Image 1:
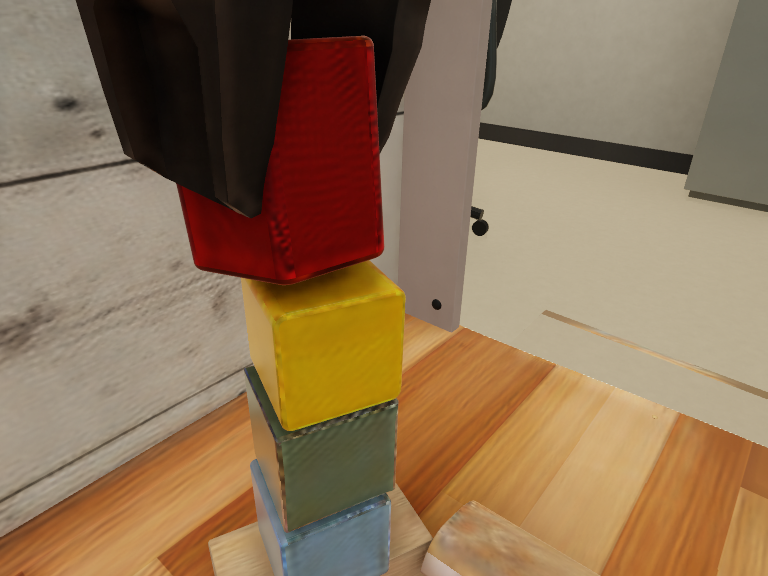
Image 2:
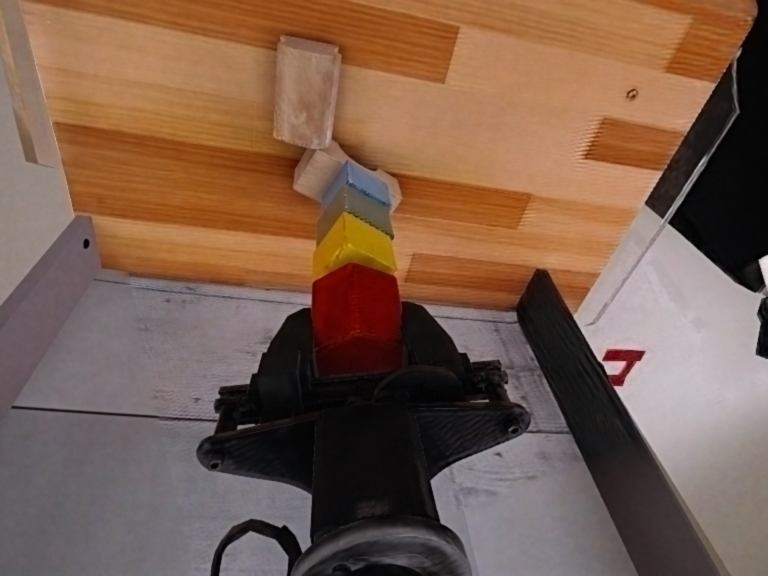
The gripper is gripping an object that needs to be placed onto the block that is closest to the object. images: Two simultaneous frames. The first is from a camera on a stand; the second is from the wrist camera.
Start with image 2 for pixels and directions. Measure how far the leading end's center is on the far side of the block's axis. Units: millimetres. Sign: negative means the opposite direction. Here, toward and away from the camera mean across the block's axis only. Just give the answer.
5.9
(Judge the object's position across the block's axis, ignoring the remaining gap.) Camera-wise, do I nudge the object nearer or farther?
nearer
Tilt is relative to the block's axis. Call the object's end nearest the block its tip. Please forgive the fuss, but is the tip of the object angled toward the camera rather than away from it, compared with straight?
Yes
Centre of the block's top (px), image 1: [318, 272]
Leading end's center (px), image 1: [295, 246]
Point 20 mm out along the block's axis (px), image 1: [314, 183]
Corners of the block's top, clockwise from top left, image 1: [239, 257], [351, 239], [406, 288], [275, 317]
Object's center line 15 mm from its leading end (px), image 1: [286, 179]
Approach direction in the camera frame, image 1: [-0.02, 0.88, 0.47]
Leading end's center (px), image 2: [355, 296]
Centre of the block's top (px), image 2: [354, 279]
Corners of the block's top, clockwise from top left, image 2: [346, 242], [397, 270], [361, 312], [311, 288]
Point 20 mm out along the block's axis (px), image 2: [356, 308]
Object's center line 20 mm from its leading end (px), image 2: [358, 328]
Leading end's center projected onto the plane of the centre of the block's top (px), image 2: [355, 289]
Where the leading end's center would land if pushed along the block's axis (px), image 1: [296, 266]
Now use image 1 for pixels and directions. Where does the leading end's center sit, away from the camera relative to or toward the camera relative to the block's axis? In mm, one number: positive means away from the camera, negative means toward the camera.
3.4
